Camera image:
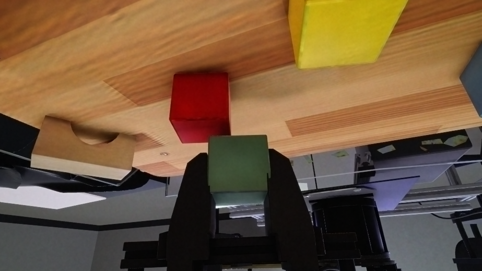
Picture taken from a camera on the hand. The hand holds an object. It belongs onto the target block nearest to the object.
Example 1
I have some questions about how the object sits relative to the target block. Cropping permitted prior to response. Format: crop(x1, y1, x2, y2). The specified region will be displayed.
crop(110, 10, 370, 270)
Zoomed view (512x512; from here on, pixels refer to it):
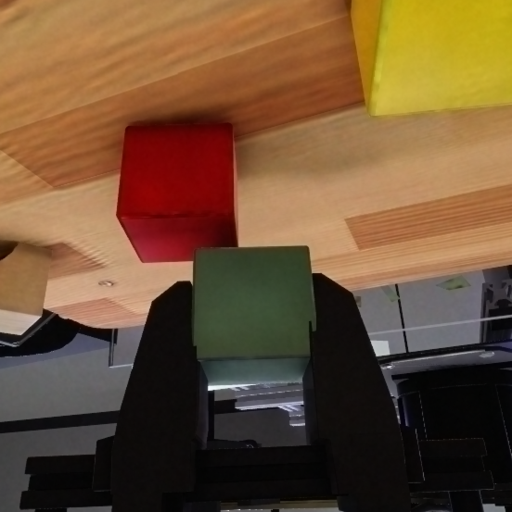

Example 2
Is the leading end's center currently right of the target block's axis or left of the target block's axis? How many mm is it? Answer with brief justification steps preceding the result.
Leading end at (251, 269), target block at (182, 241)
Gap along the axis ≈ 8.0 mm
Pushed straight on, it lands at (250, 243)
Its miss has a component of 67.6 px right
Scale that way ≈ 3.58 px/mm
Offset = 67.6 / 3.58 = 18.9 mm
Final answer: right, 18.9 mm

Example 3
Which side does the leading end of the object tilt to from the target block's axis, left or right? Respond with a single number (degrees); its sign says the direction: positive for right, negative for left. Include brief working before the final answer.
Leading end at (251, 269)
20 mm back along its center line: (253, 340)
If it were straight, that would be at (253, 340)
The difference has a component of 0.5 px right
At about 3.87 px/mm, that's 0.5 / 3.87 = 0.1 mm
Its back end leans asin(0.1 / 20) = 0° that way
Final answer: 0

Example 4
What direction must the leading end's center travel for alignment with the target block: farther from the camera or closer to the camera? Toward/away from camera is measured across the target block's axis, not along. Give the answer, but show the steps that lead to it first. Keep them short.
Leading end at (251, 269), target block at (182, 241)
Gap along the axis ≈ 8.0 mm
Pushed straight on, it lands at (250, 243)
Its miss has a component of 1.8 px farther from the camera
Scale that way ≈ 1.6 px/mm
Offset = 1.8 / 1.6 = 1.1 mm
Final answer: closer
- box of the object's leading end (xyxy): [192, 244, 309, 290]
